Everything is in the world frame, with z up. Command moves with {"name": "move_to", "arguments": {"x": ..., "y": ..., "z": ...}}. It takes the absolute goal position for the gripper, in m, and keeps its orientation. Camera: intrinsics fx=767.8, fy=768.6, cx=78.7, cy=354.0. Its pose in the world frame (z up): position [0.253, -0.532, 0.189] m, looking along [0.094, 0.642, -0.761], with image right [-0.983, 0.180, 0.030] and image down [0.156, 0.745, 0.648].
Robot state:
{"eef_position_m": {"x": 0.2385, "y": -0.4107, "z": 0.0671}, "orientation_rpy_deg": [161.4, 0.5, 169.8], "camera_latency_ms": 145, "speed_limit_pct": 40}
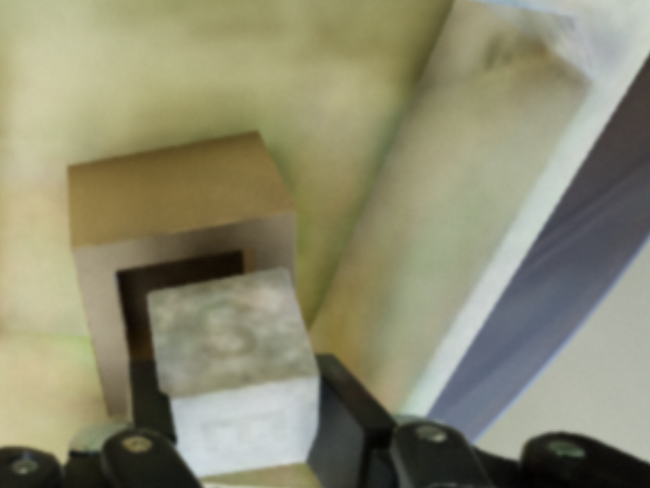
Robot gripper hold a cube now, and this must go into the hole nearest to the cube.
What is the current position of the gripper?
{"x": 0.2385, "y": -0.4107, "z": 0.0671}
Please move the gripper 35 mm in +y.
{"name": "move_to", "arguments": {"x": 0.2385, "y": -0.3757, "z": 0.0671}}
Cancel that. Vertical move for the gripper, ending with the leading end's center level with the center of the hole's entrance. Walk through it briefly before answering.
Now at {"x": 0.2385, "y": -0.4107, "z": 0.0671}
Move by {"x": 0.0000, "y": 0.0000, "z": -0.0061}
x: 0.2385 + 0.0000 = 0.2385
y: -0.4107 + 0.0000 = -0.4107
z: 0.0671 - 0.0061 = 0.0610
Final answer: {"name": "move_to", "arguments": {"x": 0.2385, "y": -0.4107, "z": 0.0610}}
